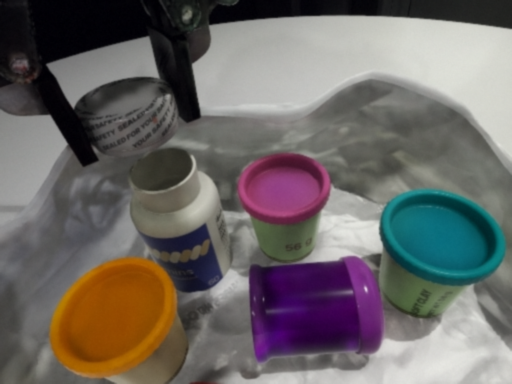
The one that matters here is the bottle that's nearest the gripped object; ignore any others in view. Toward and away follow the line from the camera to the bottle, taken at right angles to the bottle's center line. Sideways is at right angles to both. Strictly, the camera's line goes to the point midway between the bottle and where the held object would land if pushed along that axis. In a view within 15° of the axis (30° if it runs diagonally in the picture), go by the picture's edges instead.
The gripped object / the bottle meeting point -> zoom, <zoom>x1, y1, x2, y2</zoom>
<zoom>30, 60, 220, 250</zoom>
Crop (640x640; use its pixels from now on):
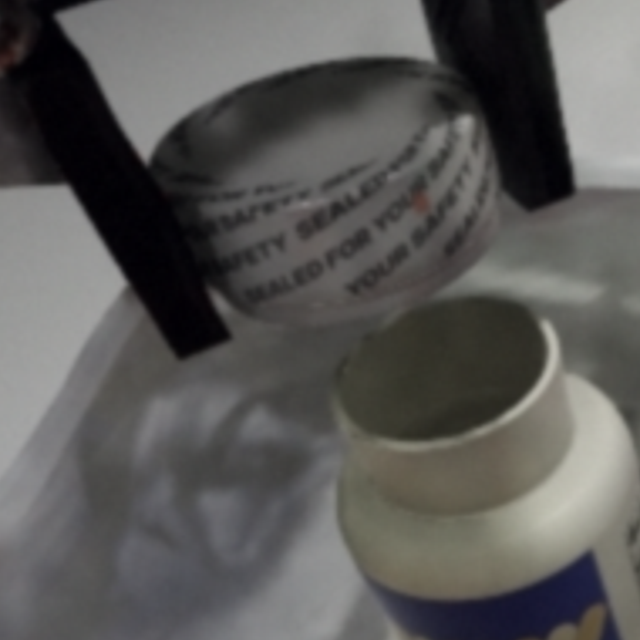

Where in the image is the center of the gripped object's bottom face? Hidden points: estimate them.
(361, 244)

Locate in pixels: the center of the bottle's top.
(443, 366)

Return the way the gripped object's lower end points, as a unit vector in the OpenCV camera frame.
[0.09, 0.73, 0.68]

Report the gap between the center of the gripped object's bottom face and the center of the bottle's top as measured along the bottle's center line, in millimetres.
19.3

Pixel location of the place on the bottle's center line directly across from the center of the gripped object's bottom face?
(399, 254)

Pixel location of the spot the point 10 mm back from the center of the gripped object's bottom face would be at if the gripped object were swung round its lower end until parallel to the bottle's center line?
(333, 178)

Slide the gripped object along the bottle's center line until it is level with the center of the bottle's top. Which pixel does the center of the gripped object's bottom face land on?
(408, 355)

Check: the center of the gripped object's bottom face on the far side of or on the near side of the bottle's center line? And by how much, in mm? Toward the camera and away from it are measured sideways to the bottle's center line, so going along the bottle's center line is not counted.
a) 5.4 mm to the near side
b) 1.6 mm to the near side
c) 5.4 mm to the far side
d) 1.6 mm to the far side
c

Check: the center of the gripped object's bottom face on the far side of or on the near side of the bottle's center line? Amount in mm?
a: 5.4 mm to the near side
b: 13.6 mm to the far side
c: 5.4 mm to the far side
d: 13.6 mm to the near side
c

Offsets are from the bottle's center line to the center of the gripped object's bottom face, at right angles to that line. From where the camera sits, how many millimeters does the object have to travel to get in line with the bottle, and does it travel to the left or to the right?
4.0 mm, to the right
